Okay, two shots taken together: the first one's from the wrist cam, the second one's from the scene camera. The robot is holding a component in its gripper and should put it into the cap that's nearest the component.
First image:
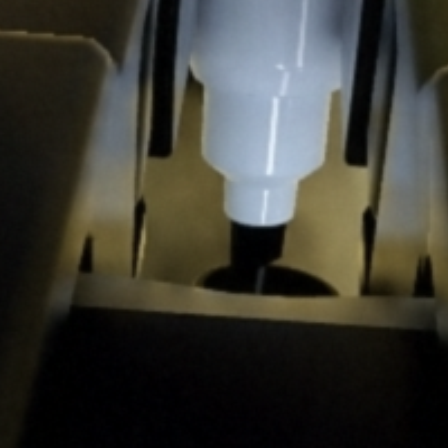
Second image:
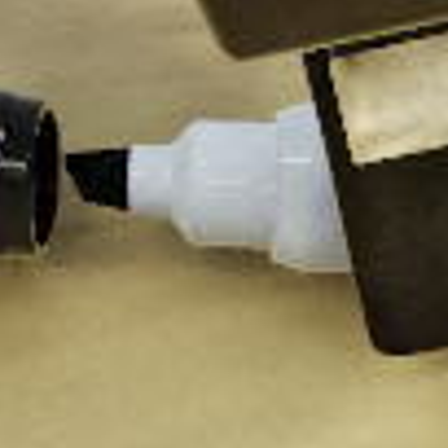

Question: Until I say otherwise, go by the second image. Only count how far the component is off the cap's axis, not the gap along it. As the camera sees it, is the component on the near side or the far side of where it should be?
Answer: the far side

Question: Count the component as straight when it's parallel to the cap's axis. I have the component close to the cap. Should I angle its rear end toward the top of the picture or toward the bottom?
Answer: Bottom

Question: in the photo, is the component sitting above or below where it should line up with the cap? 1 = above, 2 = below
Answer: 1

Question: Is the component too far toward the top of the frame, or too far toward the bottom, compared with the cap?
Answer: Too far toward the top

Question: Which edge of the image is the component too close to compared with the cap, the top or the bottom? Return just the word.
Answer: top

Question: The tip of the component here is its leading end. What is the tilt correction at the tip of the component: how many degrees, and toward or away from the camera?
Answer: 2° away from the camera
